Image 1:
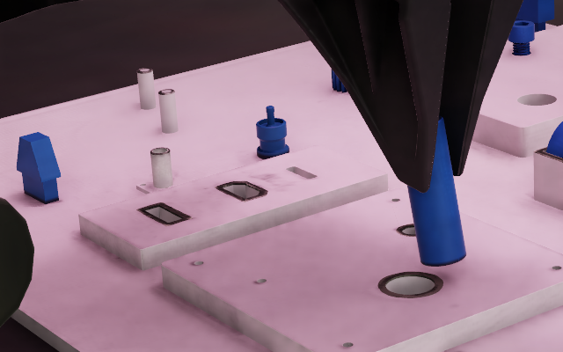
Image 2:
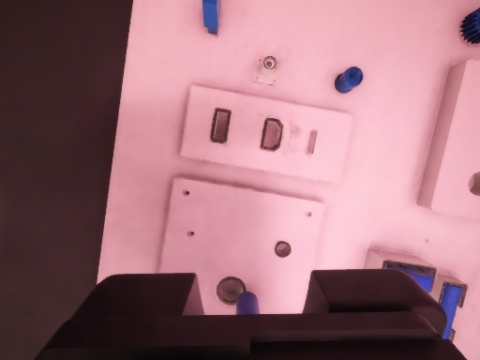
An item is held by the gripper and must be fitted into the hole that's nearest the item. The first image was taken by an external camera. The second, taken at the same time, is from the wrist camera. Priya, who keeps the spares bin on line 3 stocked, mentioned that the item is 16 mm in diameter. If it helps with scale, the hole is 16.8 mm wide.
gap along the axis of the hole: 7 mm
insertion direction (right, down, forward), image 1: [0.06, 0.94, 0.34]
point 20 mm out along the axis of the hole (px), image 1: [408, 230]
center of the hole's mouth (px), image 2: [231, 290]
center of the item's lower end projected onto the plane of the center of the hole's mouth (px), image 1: [444, 277]
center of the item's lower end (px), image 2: [247, 302]

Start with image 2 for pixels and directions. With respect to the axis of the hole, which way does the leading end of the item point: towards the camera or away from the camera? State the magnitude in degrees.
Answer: away, 9°

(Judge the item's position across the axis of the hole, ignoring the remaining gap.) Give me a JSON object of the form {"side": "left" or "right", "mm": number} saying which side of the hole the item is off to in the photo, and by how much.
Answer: {"side": "right", "mm": 12}
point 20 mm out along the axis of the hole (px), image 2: [230, 307]
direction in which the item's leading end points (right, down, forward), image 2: [0.01, 0.07, 1.00]

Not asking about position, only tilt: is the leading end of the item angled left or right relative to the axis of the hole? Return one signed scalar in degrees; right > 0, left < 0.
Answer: 1
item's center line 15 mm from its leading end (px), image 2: [247, 312]
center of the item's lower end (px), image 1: [443, 259]

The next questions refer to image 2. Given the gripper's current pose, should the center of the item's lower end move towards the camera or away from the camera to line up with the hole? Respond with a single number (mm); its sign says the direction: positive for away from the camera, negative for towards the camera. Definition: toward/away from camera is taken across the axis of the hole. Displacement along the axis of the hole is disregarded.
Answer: -5

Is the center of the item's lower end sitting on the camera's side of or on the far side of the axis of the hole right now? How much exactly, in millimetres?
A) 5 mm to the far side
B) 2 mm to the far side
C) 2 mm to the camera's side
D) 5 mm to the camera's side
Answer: A
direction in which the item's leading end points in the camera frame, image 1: [0.19, 0.95, 0.24]
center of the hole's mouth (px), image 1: [410, 284]
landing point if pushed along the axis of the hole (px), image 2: [247, 297]
